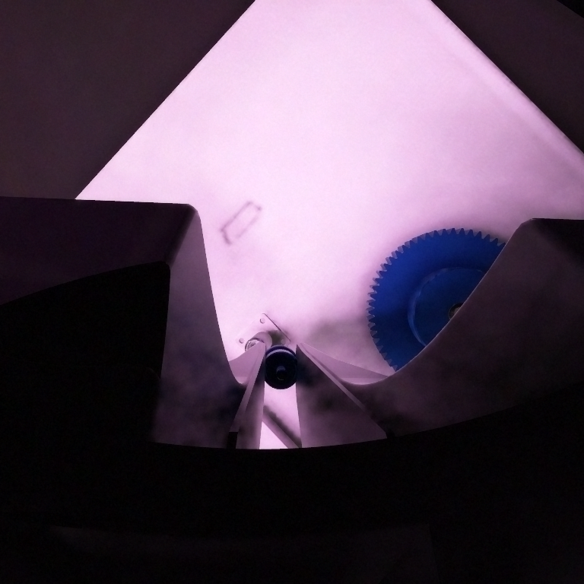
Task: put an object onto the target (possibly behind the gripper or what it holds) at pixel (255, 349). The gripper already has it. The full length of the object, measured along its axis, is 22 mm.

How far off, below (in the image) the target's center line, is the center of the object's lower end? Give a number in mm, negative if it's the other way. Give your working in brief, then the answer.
Leading end at (279, 363), target at (255, 349)
Gap along the axis ≈ 4.2 mm
Pushed straight on, it lands at (280, 360)
Its miss has a component of 11.1 px toward the bottom of the picture
Scale that way ≈ 2.61 px/mm
Offset = 11.1 / 2.61 = 4.3 mm
Final answer: 4.3
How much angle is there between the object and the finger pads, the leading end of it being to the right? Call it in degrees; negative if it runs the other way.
0
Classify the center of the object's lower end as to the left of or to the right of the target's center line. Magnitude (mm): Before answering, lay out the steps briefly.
Leading end at (279, 363), target at (255, 349)
Gap along the axis ≈ 4.2 mm
Pushed straight on, it lands at (280, 360)
Its miss has a component of 25.6 px to the right
Scale that way ≈ 2.61 px/mm
Offset = 25.6 / 2.61 = 9.8 mm
Final answer: right, 9.8 mm
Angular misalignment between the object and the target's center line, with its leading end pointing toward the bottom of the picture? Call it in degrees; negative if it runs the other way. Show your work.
Leading end at (279, 363)
20 mm back along its center line: (281, 373)
If it were straight, that would be at (270, 378)
The difference has a component of 5.1 px toward the top of the picture
At about 3.12 px/mm, that's 5.1 / 3.12 = 1.6 mm
Its rear end leans asin(1.6 / 20) = 5° that way, so its leading end points toward the bottom of the picture
Final answer: 5
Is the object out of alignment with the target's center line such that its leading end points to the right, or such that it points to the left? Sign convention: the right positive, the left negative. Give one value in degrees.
-10
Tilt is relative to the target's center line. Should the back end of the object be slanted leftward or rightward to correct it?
It should be slanted leftward.
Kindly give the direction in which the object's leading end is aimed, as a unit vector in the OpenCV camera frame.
[-0.07, 0.02, 1.00]
